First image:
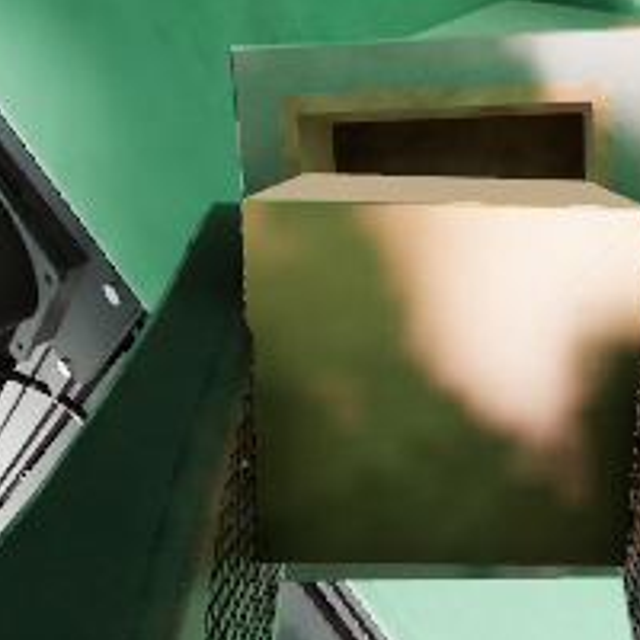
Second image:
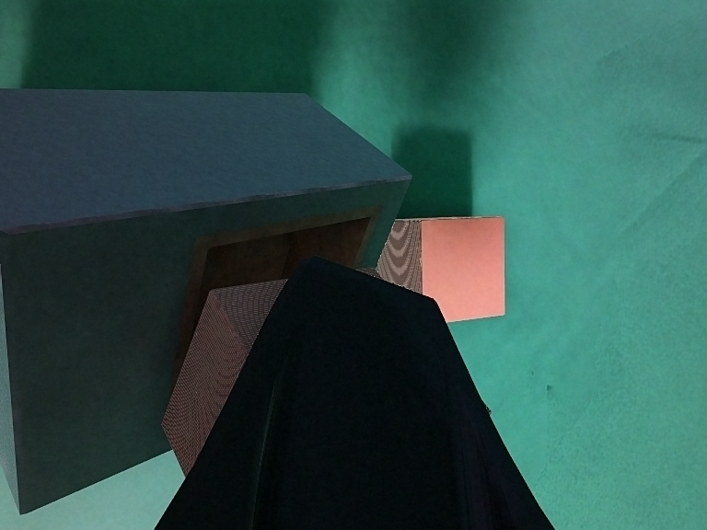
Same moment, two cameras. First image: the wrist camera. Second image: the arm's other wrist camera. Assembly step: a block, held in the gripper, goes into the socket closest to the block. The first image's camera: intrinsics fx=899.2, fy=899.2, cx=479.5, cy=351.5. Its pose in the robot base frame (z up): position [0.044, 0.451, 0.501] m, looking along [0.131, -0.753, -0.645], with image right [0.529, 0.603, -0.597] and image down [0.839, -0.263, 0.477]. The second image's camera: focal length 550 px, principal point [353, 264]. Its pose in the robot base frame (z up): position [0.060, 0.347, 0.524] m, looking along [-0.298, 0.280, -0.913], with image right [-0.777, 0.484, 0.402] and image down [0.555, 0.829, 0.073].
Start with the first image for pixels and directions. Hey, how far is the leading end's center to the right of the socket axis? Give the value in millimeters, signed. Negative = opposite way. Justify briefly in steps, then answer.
Leading end at [445, 314], socket at [450, 251]
Gap along the axis ≈ 6.9 mm
Pushed straight in, it lands at [450, 305]
Its miss has a component of 0.4 px right
Scale that way ≈ 8.55 px/mm
Offset = 0.4 / 8.55 = 0.0 mm
Answer: 0.0

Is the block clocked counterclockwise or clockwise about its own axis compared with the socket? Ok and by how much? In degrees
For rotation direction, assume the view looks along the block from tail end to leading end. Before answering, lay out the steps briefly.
Across its leading end, its midline runs from [304, 311] to [584, 317]
Matched to the socket, that would run from [304, 320] to [584, 307]
So it's rolled about 4° clockwise
Answer: clockwise, 4 degrees

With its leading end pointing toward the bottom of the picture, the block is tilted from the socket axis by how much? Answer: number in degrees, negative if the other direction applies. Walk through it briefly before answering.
Leading end at [445, 314]
20 mm back along its center line: [445, 362]
If it were straight, that would be at [423, 348]
The difference has a component of 14.3 px toward the bottom of the picture
At about 11.15 px/mm, that's 14.3 / 11.15 = 1.3 mm
Its tail end leans asin(1.3 / 20) = 4° that way, so its leading end points toward the top of the picture
Answer: -4

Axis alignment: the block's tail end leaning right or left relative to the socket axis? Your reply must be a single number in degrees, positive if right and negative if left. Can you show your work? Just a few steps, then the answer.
Leading end at [445, 314]
20 mm back along its center line: [445, 362]
If it were straight, that would be at [423, 348]
The difference has a component of 21.9 px right
At about 11.31 px/mm, that's 21.9 / 11.31 = 1.9 mm
Its tail end leans asin(1.9 / 20) = 5° that way, so its leading end points left
Answer: 5

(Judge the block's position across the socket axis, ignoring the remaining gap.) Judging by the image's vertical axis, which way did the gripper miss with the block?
Down

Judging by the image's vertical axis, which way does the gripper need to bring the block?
Up

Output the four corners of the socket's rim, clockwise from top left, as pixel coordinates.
[297, 113], [593, 100], [597, 383], [318, 390]

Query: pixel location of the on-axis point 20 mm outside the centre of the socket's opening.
[430, 268]

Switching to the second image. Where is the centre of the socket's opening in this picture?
[276, 307]

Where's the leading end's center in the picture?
[268, 343]

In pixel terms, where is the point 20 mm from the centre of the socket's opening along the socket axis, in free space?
[346, 388]

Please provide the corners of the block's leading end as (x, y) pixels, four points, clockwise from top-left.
[209, 288], [374, 265], [307, 379], [159, 423]

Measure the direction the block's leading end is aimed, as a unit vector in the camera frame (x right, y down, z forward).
[-0.54, -0.68, 0.50]

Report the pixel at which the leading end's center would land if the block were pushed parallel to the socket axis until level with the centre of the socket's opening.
[246, 315]

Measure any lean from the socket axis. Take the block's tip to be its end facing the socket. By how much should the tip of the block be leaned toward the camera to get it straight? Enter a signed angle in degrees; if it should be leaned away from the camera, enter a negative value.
-2°

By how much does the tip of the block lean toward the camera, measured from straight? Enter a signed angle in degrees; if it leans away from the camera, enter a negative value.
2°

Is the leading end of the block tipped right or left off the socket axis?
right

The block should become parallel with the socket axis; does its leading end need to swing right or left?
left
